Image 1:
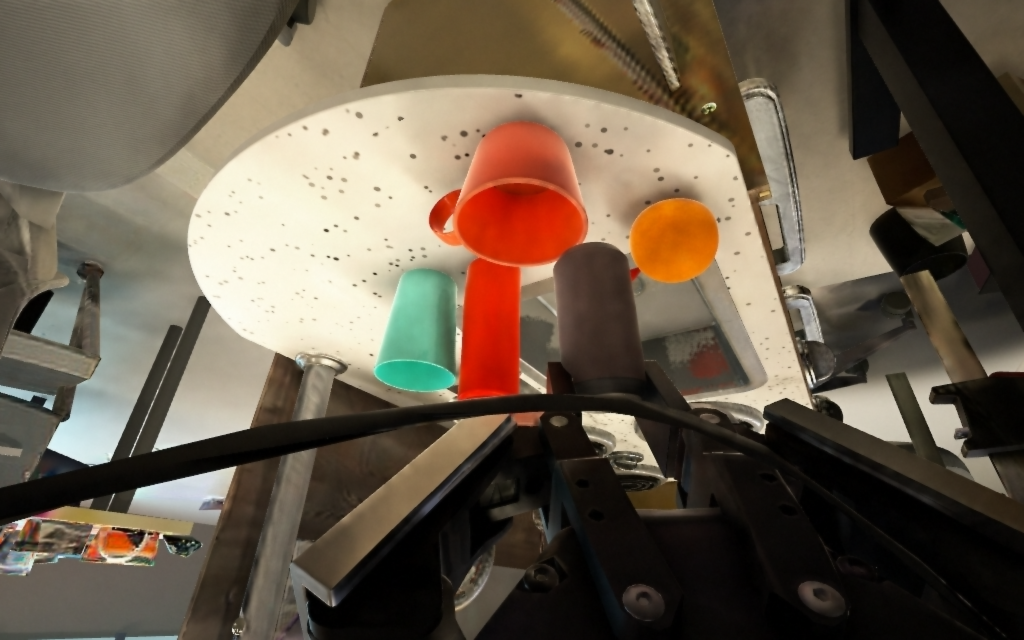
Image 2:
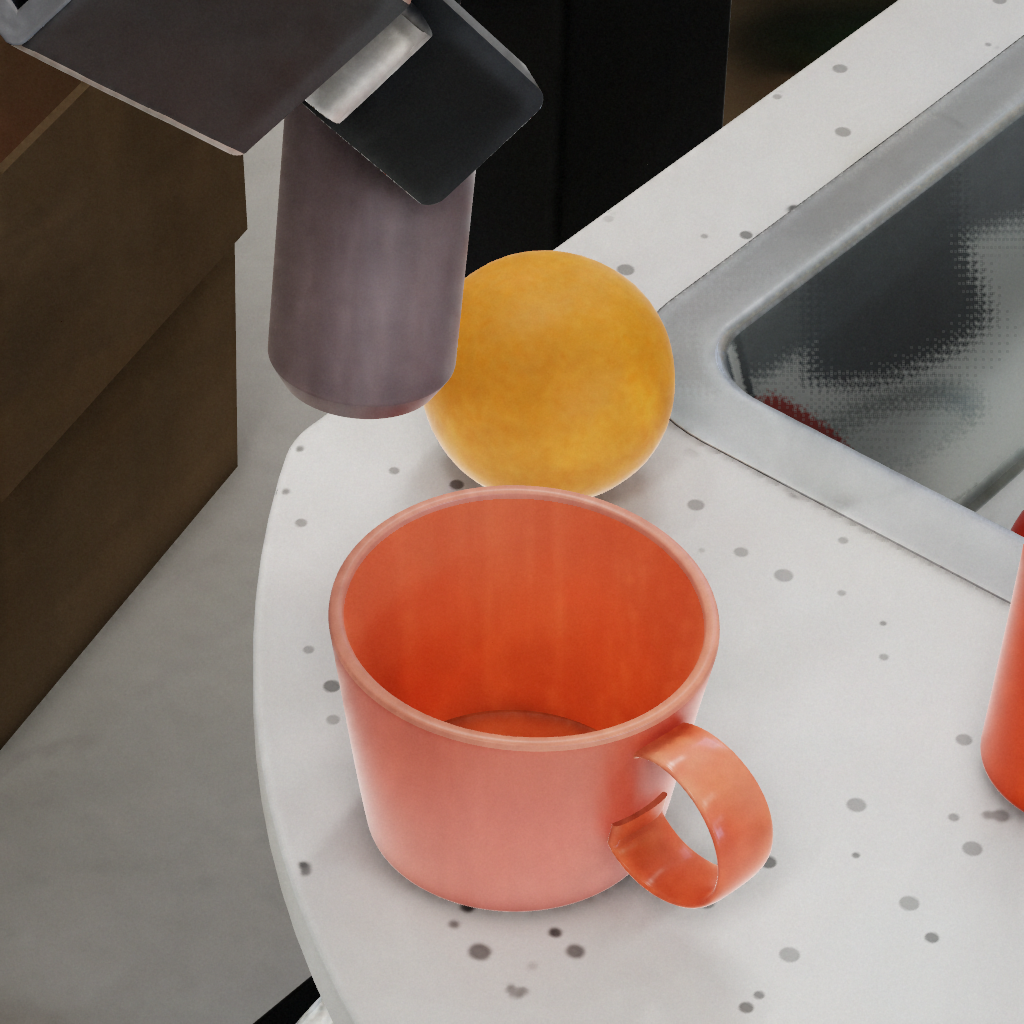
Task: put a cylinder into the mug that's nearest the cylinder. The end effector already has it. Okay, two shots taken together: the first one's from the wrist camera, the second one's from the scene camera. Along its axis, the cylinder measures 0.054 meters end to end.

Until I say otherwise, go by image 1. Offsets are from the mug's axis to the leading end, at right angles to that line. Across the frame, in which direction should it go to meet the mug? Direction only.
left
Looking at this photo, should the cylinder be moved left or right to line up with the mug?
It should be moved left.
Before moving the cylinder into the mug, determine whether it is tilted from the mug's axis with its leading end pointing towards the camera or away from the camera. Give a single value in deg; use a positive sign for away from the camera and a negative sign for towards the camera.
-6
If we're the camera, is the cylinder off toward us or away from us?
toward us
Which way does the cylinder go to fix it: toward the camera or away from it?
Away from the camera, 15.8 mm.
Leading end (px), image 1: [589, 258]
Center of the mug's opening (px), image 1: [520, 228]
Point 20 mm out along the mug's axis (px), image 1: [518, 266]
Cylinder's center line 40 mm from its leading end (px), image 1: [601, 361]
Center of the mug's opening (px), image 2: [525, 612]
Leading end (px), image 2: [359, 376]
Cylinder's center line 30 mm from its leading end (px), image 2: [375, 199]
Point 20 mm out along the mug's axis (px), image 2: [530, 509]
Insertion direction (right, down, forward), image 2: [-0.03, 0.76, 0.65]
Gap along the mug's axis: 28.2 mm
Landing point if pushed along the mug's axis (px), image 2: [358, 523]
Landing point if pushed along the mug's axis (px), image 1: [586, 201]
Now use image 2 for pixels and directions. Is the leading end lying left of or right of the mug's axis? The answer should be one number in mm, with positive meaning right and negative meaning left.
-25.3
